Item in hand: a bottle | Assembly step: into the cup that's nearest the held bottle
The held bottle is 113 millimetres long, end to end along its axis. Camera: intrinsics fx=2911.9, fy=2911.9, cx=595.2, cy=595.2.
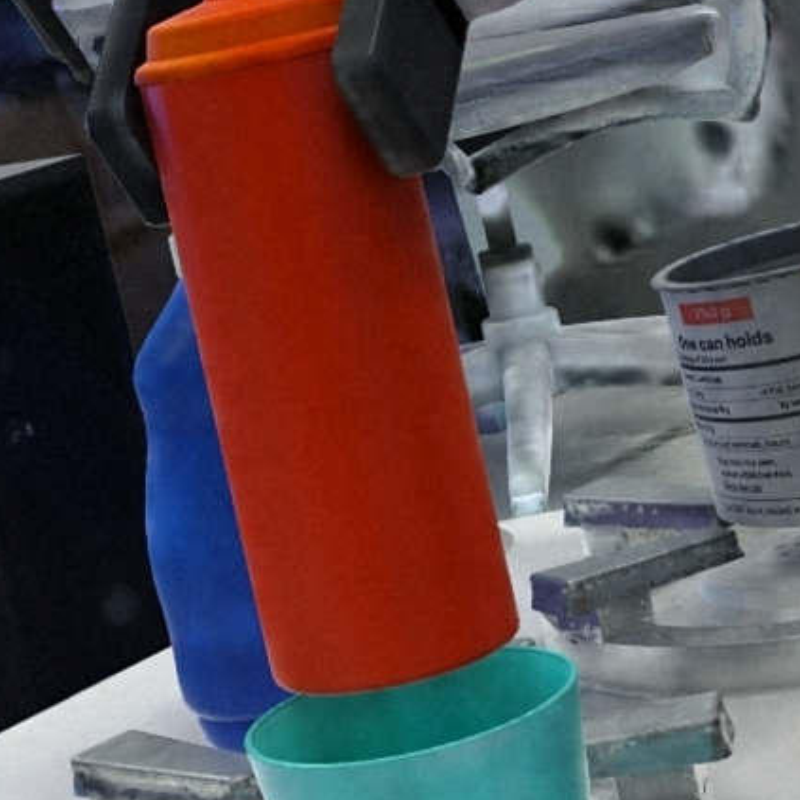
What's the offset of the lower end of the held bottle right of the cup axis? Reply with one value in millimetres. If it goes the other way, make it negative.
0

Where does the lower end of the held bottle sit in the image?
(398, 656)

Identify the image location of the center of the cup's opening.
(410, 703)

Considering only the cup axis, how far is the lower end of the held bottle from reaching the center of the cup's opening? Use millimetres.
7 mm

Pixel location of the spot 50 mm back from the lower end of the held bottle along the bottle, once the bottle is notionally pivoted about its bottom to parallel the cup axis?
(319, 312)

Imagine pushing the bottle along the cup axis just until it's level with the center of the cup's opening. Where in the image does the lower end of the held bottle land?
(409, 703)

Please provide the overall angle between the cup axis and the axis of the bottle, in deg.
1 degree
